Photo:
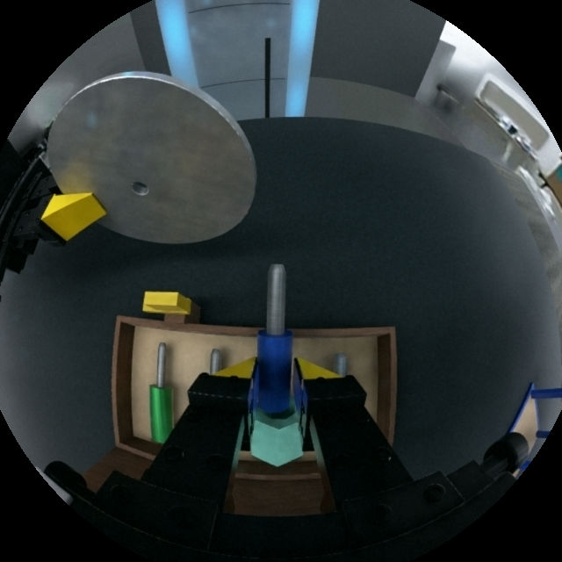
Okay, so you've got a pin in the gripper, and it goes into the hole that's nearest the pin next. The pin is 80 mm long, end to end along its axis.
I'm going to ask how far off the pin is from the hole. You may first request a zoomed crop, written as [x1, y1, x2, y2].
[180, 300, 340, 460]
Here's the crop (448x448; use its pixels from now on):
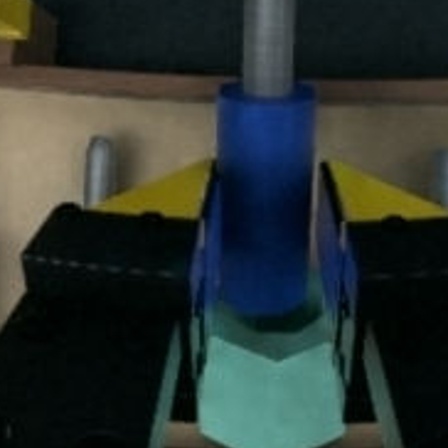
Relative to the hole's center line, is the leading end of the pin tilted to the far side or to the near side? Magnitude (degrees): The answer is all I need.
3° to the near side
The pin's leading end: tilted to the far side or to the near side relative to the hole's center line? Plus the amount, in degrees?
3° to the near side
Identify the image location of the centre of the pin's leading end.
[262, 290]
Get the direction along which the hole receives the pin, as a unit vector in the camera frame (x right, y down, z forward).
[-0.03, 1.00, 0.09]
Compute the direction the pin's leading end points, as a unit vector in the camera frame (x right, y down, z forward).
[-0.03, 1.00, 0.04]
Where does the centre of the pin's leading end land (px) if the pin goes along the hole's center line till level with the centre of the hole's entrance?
[262, 301]
